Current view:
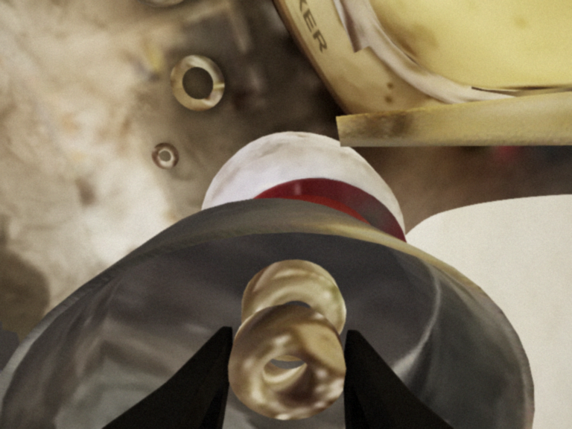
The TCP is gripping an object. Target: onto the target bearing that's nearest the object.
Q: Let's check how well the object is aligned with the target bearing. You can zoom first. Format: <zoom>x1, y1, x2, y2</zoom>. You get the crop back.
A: <zoom>160, 180, 400, 420</zoom>
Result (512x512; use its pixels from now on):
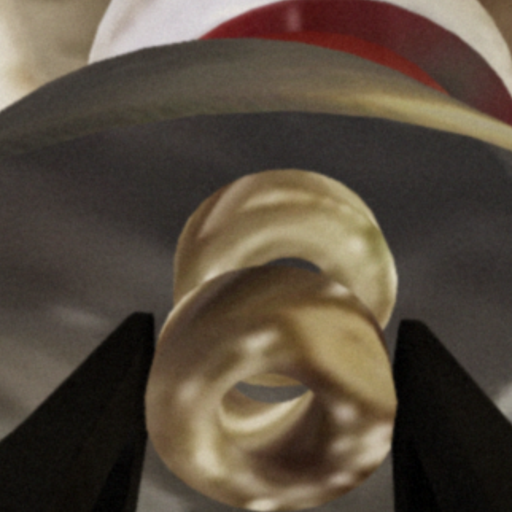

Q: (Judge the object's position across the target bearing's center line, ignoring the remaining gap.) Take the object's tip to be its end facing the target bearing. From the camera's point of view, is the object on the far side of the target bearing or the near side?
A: The near side

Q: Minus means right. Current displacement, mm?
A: 4.2 mm

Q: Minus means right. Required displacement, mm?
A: -4.2 mm

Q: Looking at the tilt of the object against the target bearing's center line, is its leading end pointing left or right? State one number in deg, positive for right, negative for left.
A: 8

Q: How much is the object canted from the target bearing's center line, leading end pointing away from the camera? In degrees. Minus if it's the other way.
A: 1

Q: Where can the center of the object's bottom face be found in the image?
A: [272, 365]

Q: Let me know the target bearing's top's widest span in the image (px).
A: 225 px

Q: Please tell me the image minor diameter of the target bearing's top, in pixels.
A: 187 px

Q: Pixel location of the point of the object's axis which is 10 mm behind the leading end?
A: [270, 416]

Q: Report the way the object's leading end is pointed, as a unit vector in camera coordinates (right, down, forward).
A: [0.04, -0.34, 0.94]

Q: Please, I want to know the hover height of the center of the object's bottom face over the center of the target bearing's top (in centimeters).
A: 2.45 cm

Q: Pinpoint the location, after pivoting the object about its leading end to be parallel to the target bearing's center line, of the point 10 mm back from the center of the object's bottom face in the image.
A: [280, 416]

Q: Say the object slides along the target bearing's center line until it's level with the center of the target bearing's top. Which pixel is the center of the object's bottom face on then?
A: [257, 269]
